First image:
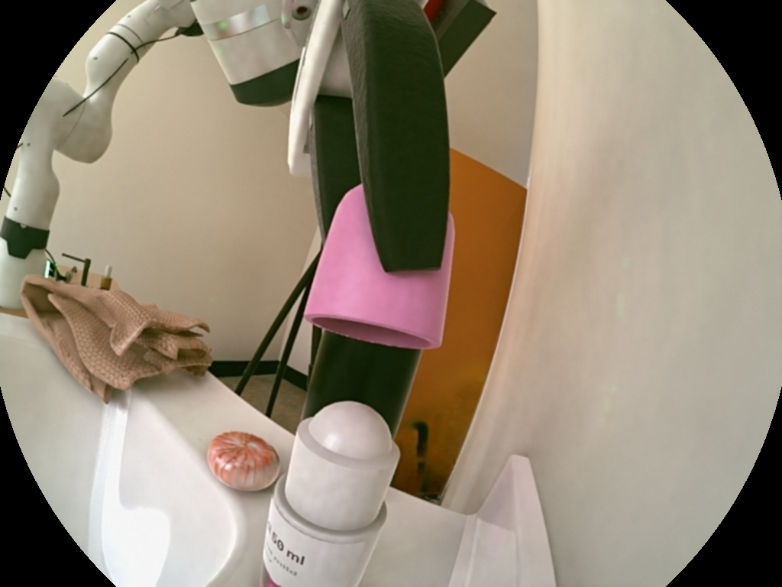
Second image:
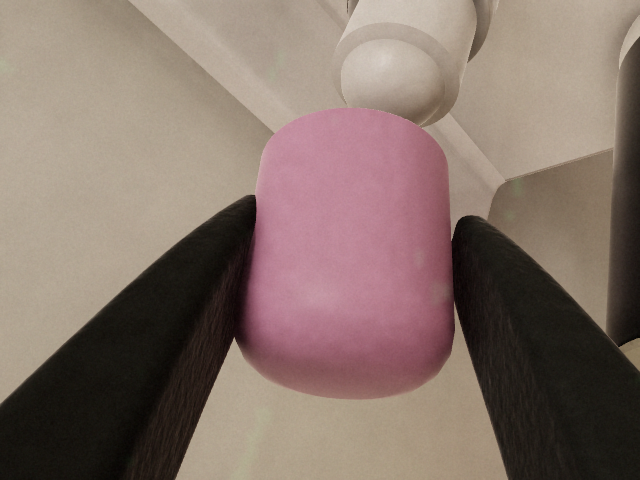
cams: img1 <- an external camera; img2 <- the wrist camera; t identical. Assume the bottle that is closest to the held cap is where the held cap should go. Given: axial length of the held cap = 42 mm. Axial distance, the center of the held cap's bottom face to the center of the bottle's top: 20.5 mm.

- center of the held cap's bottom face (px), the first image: [371, 334]
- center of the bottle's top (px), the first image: [359, 405]
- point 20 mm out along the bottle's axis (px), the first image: [379, 338]
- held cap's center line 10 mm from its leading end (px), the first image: [379, 298]
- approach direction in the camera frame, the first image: [-0.28, 0.96, -0.07]
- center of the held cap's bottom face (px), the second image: [353, 175]
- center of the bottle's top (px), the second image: [380, 114]
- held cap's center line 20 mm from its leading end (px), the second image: [347, 263]
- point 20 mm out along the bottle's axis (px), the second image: [355, 182]
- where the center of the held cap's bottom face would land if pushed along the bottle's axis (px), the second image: [379, 105]
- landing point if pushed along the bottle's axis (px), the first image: [351, 405]
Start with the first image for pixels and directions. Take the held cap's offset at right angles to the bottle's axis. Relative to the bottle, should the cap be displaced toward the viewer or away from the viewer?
Away from the viewer
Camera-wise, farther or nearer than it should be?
Nearer
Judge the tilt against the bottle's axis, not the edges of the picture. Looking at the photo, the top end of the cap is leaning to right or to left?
left
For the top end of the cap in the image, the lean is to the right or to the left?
left
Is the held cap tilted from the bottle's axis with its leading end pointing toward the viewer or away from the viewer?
toward
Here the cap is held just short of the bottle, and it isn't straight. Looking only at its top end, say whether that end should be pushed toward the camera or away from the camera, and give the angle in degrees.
Toward the camera, 13°
